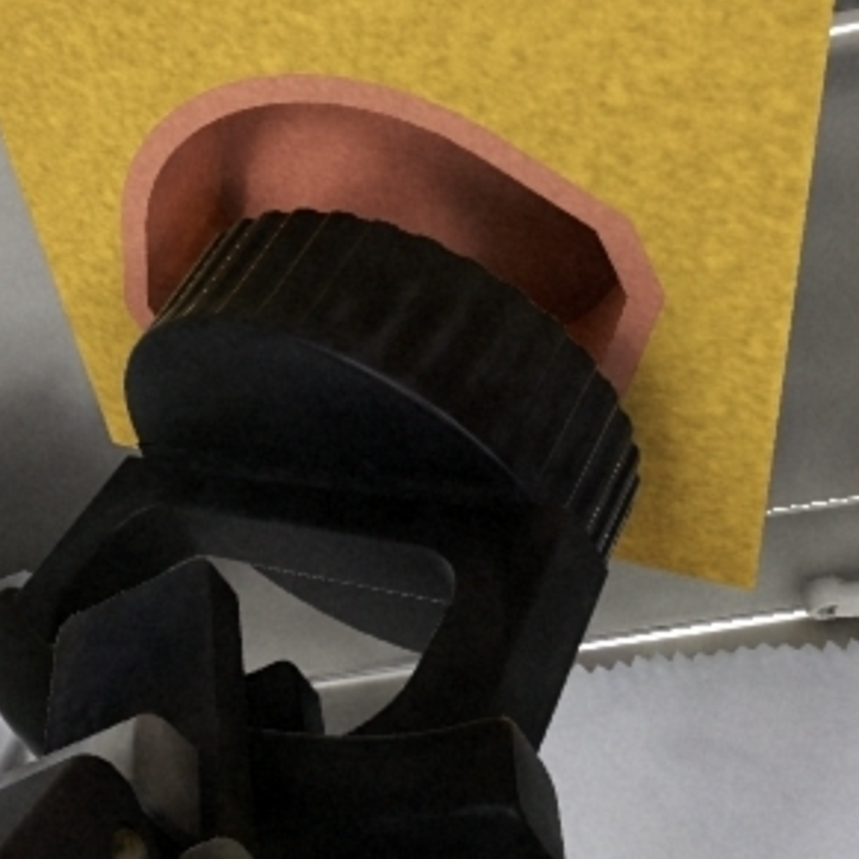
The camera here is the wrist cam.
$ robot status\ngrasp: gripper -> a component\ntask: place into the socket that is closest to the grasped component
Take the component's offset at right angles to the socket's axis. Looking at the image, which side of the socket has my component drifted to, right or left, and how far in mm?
Right, 10.8 mm
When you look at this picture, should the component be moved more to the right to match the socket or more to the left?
left
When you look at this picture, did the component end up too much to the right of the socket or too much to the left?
right
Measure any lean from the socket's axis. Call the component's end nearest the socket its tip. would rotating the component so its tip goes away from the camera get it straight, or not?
yes
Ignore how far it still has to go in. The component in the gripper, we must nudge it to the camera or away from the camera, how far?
To the camera, 4.8 mm.
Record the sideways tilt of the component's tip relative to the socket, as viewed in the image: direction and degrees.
Right, 5.8°
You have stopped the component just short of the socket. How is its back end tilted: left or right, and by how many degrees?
Left, 5.8°
